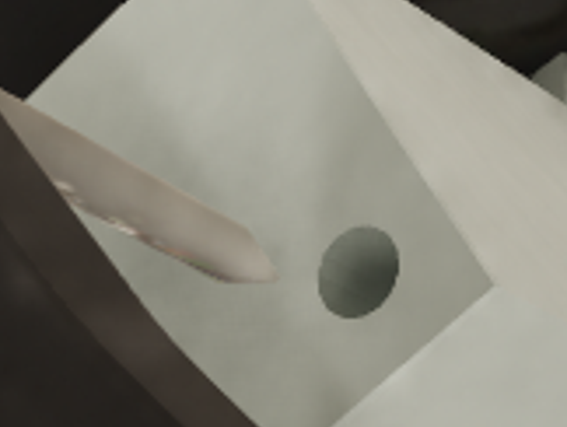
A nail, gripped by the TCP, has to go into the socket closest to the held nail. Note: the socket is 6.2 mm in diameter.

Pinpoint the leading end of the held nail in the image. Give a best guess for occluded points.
x=273, y=277
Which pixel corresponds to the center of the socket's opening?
x=357, y=271
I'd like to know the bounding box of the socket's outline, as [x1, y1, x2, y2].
[317, 225, 398, 318]
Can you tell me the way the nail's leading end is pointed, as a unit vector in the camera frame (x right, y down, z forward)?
[0.66, 0.39, 0.64]
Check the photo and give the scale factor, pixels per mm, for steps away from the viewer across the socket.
12.7
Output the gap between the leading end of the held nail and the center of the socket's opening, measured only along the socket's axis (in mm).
4 mm
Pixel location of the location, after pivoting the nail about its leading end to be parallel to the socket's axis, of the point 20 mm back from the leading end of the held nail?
x=72, y=181
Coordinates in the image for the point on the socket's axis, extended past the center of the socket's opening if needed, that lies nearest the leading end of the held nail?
x=323, y=254
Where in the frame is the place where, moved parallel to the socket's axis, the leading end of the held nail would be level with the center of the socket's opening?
x=308, y=294
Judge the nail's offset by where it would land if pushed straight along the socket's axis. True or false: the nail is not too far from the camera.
False
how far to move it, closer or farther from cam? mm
closer, 3 mm
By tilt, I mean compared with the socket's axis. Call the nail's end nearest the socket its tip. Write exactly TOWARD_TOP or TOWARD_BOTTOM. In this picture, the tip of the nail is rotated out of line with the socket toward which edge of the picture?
TOWARD_BOTTOM
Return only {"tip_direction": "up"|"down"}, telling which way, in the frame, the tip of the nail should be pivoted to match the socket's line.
{"tip_direction": "up"}
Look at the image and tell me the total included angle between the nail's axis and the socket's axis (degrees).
2 degrees
